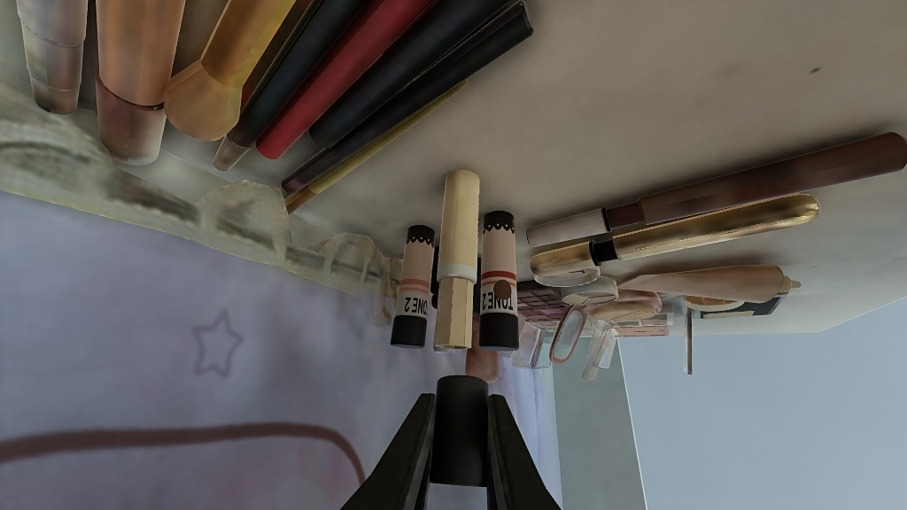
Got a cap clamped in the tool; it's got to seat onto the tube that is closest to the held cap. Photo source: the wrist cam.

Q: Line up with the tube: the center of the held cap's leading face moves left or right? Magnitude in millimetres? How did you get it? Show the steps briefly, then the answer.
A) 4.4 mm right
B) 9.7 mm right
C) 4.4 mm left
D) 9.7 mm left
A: Leading end at (462, 381), tube at (452, 347)
Gap along the axis ≈ 11.8 mm
Pushed straight on, it lands at (464, 347)
Its miss has a component of 11.5 px right
Scale that way ≈ 2.63 px/mm
Offset = 11.5 / 2.63 = 4.4 mm
=> C

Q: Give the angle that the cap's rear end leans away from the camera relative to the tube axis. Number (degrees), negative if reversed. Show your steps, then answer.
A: If it were straight, the cap would be seen about 90° from end-on
It's seen about 76° from end-on
Its rear end leans 90 - 76 = 14° towards the camera, so its leading end points away from the camera
=> -14
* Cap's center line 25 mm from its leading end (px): (459, 468)
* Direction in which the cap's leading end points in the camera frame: [0.06, -0.78, 0.62]
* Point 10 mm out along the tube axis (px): (450, 375)
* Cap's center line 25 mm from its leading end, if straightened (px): (459, 465)
